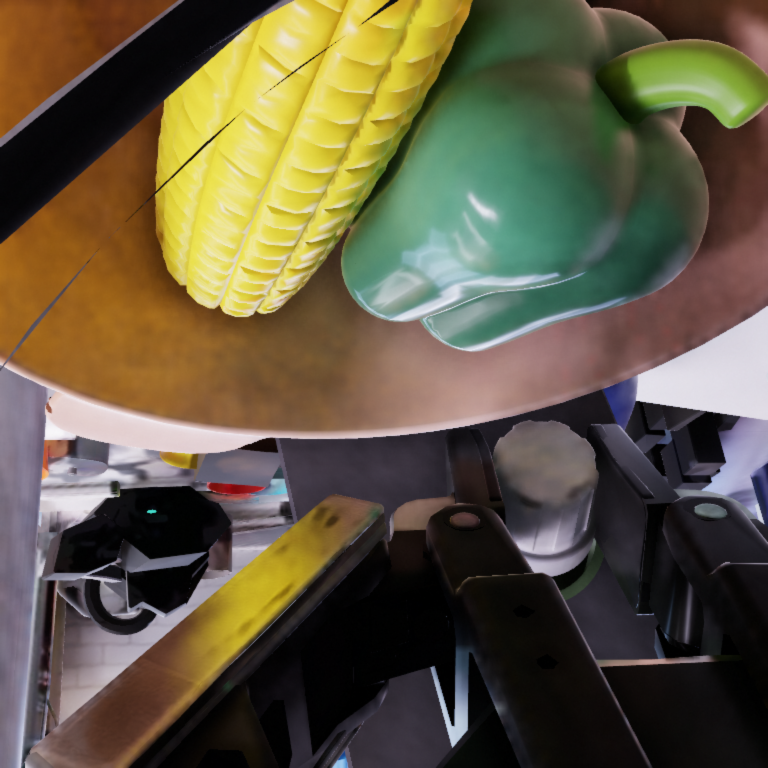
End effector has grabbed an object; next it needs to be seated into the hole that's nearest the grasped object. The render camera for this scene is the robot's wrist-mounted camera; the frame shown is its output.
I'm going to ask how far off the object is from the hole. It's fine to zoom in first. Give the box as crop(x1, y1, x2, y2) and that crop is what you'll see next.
crop(440, 440, 650, 650)
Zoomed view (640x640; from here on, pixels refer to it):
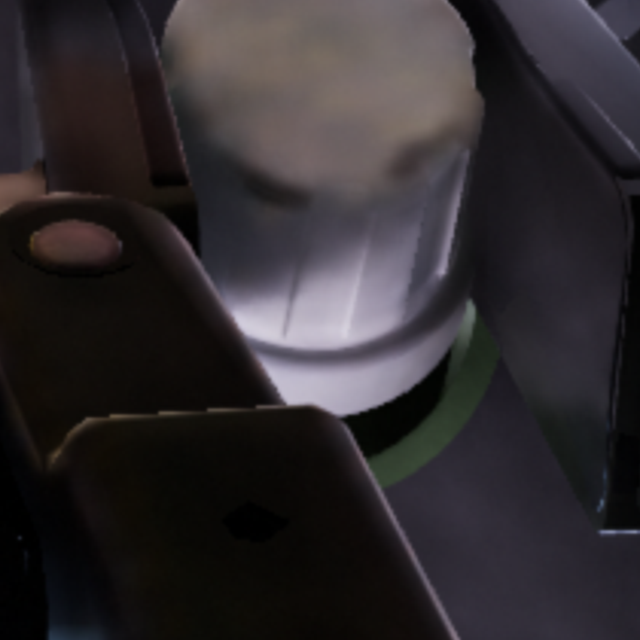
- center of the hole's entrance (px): (279, 272)
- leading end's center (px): (286, 252)
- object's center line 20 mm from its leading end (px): (316, 101)
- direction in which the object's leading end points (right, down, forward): [0.05, 0.61, 0.79]
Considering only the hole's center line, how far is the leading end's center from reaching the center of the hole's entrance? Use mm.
Can't tell exactly from nearly end-on: roughly 0 to 19 mm. A side view would help.
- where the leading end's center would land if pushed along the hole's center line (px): (281, 271)
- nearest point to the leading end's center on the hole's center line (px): (284, 252)
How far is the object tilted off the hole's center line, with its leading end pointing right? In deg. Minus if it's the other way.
-4
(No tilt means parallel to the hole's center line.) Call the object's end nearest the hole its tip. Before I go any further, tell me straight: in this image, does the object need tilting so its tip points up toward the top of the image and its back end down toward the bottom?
Yes
